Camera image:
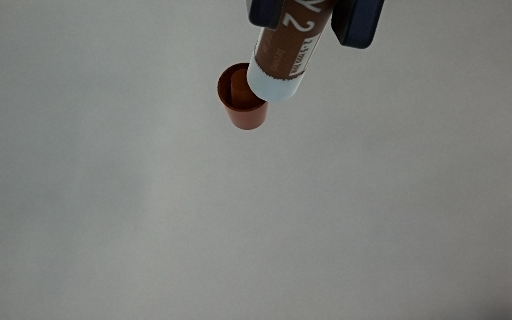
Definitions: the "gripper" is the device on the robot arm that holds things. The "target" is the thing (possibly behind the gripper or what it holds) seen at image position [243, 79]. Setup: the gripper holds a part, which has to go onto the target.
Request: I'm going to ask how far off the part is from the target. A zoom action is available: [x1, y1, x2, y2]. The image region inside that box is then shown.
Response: [190, 0, 320, 130]
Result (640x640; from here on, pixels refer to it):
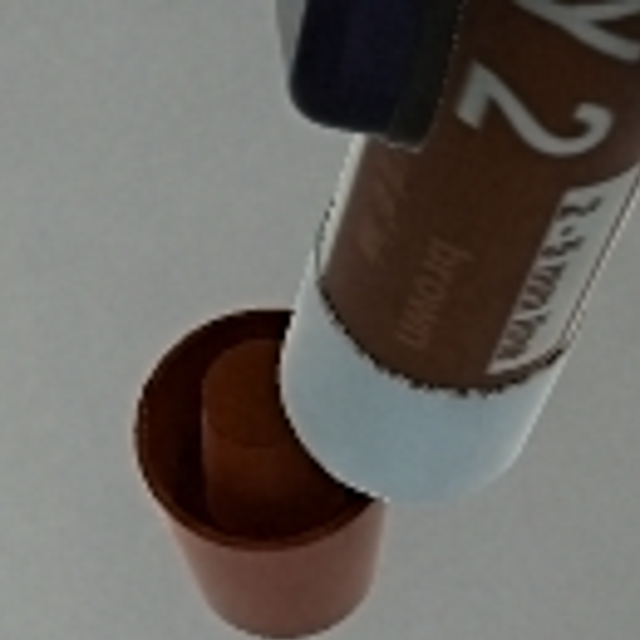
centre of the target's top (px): [261, 392]
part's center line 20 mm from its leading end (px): [464, 245]
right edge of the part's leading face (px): [532, 392]
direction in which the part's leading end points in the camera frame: [-0.16, 0.34, 0.93]
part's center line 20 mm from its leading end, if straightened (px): [399, 250]
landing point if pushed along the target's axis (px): [405, 406]

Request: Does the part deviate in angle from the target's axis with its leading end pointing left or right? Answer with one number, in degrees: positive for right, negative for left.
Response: -12

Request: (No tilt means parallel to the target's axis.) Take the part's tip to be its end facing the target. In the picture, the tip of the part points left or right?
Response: left

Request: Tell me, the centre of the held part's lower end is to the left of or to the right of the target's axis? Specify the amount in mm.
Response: 9.8 mm right

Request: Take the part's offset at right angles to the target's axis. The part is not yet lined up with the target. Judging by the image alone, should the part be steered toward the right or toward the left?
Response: Toward the left

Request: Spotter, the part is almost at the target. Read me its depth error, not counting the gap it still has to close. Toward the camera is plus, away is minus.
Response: +2.0 mm

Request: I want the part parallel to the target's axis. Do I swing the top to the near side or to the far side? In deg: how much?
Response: 1° to the near side
